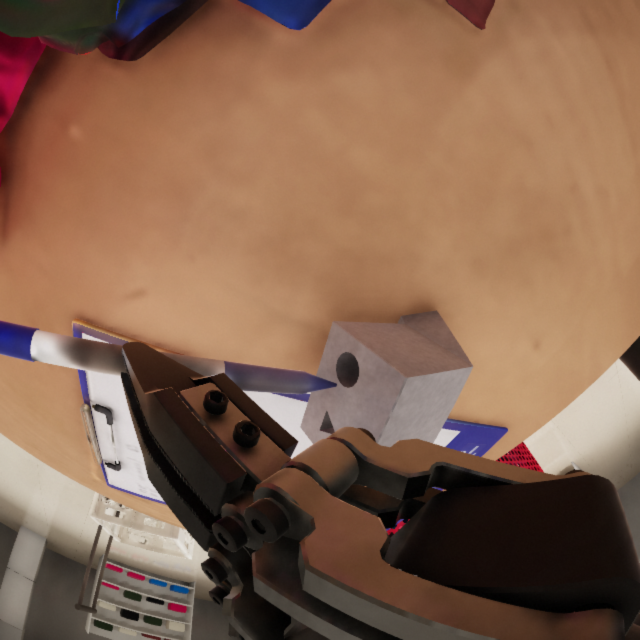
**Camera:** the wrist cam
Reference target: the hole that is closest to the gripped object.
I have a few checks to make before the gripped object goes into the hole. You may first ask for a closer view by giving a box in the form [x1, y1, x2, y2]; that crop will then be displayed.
[260, 310, 380, 430]
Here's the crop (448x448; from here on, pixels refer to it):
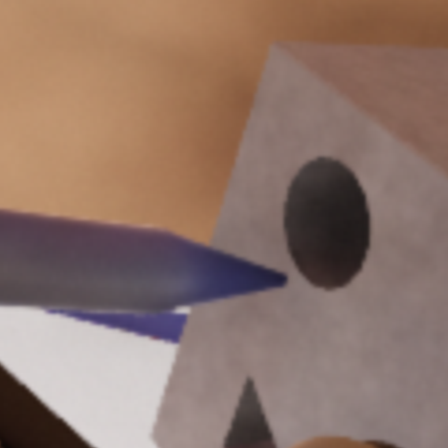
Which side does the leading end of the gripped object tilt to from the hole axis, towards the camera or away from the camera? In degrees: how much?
4° towards
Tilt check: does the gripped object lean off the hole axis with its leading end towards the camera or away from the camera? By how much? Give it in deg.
4° towards
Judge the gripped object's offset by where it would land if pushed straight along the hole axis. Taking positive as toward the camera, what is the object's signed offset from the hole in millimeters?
-6.8 mm
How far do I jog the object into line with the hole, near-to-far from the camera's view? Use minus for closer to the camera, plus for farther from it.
-6.8 mm
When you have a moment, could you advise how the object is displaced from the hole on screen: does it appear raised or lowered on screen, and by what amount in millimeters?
Lowered, 5.7 mm
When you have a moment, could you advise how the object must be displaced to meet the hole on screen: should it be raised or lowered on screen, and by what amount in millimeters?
Raised, 5.7 mm
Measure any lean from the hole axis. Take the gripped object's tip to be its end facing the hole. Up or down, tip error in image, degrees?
Down 9°
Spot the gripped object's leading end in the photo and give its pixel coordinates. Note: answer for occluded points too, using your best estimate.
x=283, y=280
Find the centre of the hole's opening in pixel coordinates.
x=325, y=223
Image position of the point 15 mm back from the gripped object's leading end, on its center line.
x=163, y=271
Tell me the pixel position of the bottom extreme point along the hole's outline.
x=332, y=290
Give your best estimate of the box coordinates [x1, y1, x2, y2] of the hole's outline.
[284, 157, 370, 288]
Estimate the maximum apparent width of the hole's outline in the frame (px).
132
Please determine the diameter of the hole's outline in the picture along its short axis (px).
85
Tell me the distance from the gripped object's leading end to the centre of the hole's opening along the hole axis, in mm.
1.1
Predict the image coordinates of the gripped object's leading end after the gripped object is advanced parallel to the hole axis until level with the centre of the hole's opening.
x=290, y=279
